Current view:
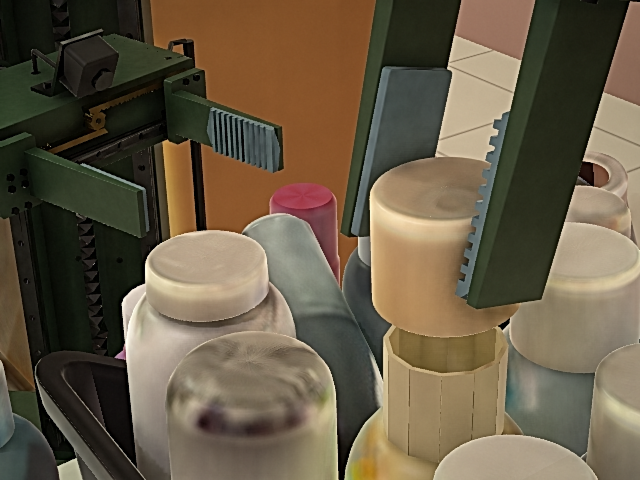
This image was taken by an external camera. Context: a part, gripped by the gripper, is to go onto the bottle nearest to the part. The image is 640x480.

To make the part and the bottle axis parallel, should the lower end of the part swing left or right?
left
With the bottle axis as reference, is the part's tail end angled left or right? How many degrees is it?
left, 3 degrees
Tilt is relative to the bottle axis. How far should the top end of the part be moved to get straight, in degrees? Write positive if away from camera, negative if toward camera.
+2°
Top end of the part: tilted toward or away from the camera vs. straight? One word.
toward
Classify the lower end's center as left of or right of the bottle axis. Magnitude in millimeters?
left, 0.1 mm
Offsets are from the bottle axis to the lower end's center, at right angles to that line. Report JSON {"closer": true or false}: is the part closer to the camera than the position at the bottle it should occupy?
{"closer": true}
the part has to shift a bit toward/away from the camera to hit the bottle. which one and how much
away, 3.3 mm
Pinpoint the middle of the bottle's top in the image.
(445, 341)
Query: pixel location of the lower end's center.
(446, 296)
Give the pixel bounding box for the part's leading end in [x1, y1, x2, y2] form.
[372, 258, 521, 338]
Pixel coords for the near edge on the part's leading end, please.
(445, 338)
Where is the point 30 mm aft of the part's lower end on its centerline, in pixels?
(444, 195)
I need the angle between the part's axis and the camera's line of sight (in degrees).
58 degrees
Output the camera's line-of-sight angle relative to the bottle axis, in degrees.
57 degrees
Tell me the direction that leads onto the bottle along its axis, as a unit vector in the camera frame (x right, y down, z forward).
[0.02, 0.88, 0.47]
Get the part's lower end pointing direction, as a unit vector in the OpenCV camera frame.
[0.07, 0.87, 0.49]
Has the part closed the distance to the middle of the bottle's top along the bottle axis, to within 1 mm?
no
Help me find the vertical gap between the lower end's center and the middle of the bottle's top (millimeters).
16.2 mm
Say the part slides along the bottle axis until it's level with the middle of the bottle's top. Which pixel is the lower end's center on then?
(445, 347)
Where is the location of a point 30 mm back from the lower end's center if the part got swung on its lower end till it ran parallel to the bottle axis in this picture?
(450, 194)
